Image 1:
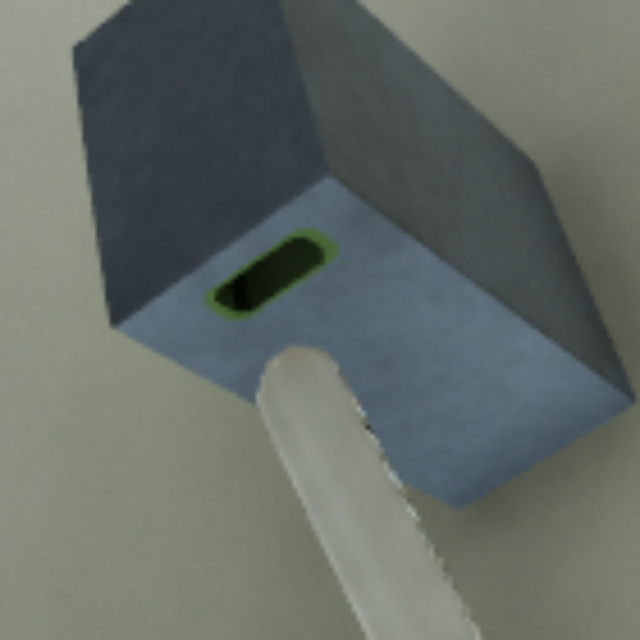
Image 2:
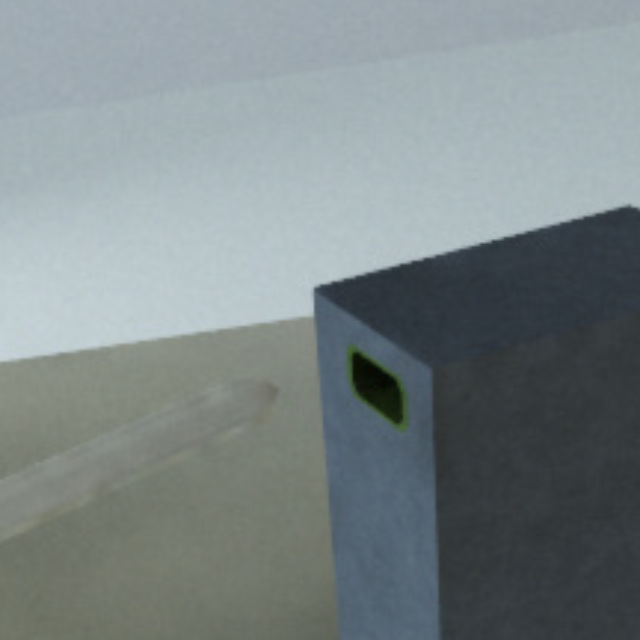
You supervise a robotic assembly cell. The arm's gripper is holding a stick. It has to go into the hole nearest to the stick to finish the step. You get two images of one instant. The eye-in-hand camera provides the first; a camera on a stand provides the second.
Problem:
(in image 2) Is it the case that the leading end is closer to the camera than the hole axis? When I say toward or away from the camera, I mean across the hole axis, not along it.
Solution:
yes
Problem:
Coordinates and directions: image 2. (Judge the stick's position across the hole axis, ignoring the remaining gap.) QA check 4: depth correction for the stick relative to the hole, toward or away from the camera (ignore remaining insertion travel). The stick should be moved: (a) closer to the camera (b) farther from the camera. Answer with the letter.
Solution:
b
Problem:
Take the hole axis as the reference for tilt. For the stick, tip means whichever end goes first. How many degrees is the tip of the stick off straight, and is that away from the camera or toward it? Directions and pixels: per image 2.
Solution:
5°, away from the camera
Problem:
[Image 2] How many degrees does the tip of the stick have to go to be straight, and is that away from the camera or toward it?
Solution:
5°, toward the camera
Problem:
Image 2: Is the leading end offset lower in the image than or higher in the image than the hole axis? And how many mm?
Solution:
2 mm higher
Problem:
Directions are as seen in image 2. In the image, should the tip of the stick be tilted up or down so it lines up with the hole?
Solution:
down
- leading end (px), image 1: [283, 357]
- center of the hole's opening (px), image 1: [270, 275]
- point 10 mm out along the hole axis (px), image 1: [295, 371]
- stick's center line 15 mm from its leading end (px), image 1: [359, 512]
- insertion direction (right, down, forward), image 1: [-0.31, -0.71, 0.63]
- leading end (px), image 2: [271, 390]
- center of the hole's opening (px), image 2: [376, 387]
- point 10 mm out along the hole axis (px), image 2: [277, 414]
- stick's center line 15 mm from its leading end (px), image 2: [125, 455]
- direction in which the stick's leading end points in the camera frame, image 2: [0.86, -0.41, 0.29]
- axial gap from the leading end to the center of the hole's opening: 11 mm
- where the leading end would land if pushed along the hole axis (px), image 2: [380, 360]
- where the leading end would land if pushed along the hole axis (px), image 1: [257, 253]
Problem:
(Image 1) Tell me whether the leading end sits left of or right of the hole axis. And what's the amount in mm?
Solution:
1 mm left
